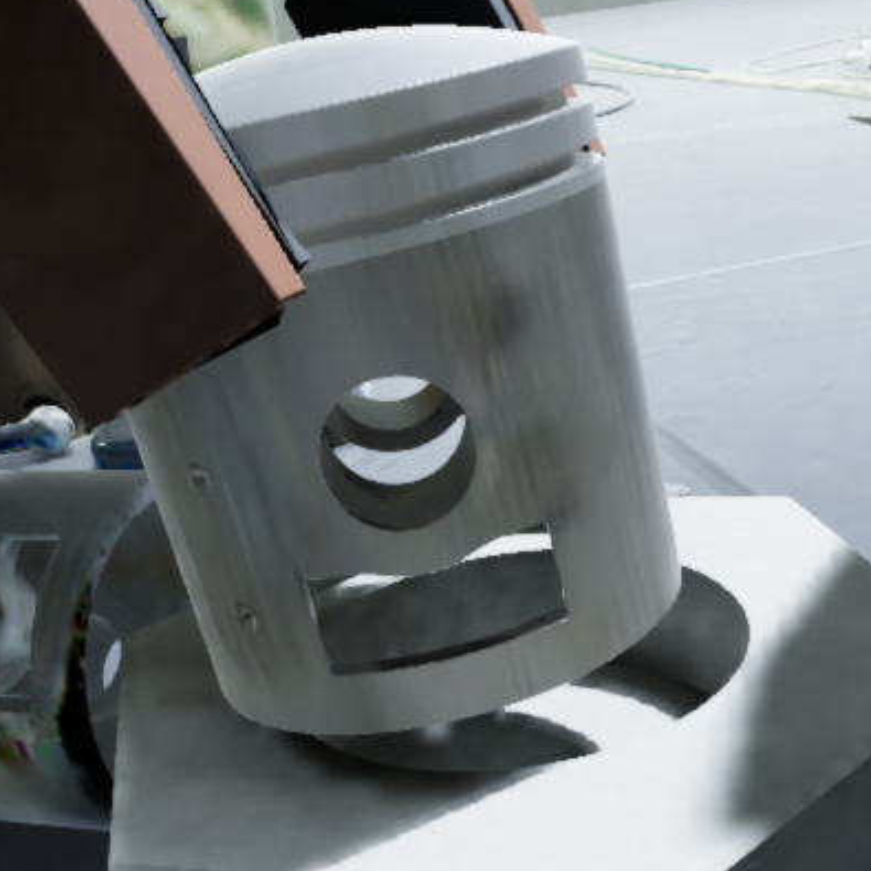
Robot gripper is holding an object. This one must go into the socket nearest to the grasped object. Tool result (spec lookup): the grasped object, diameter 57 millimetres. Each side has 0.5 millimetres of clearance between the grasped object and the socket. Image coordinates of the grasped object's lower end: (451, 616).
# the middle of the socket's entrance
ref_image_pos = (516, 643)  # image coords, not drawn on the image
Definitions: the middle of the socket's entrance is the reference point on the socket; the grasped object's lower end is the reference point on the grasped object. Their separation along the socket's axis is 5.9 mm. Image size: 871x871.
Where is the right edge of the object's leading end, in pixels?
(677, 561)
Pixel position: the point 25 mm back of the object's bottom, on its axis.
(399, 421)
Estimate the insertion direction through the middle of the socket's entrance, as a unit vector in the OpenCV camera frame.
[0.11, 0.89, 0.43]
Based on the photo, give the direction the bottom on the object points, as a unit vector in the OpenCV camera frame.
[0.21, 0.90, 0.38]
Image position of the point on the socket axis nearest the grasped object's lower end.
(510, 601)
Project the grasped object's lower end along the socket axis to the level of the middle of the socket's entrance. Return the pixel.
(458, 658)
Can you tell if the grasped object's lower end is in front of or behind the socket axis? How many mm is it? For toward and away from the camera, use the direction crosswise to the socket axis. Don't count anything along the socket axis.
1.6 mm in front
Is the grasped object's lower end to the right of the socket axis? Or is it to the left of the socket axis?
Left
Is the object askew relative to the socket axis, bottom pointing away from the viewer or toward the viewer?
Toward
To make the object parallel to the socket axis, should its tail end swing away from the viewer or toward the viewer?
Toward
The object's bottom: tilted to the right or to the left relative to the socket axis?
Right
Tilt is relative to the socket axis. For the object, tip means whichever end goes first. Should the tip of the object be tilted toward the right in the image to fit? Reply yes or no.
no
